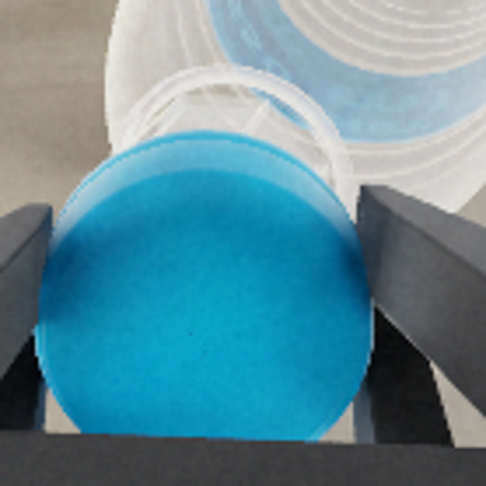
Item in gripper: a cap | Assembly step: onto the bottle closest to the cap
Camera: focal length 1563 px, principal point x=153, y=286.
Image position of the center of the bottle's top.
x=202, y=227
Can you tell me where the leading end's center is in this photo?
x=203, y=282
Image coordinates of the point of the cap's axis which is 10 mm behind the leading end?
x=203, y=320
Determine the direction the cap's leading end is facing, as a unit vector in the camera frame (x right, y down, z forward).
[0.03, -0.37, 0.93]
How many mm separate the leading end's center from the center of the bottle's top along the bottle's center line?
22.0 mm
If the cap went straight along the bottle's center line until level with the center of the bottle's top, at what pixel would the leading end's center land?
x=253, y=202
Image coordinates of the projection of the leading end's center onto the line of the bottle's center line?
x=148, y=307
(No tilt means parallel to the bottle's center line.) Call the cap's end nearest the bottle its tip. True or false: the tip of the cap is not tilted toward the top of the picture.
True
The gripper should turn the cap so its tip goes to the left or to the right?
So the tip goes to the right.
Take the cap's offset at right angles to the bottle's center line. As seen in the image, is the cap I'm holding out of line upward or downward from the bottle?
upward
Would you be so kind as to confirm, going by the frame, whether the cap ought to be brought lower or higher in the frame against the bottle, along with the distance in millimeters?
Lower, 3.8 mm
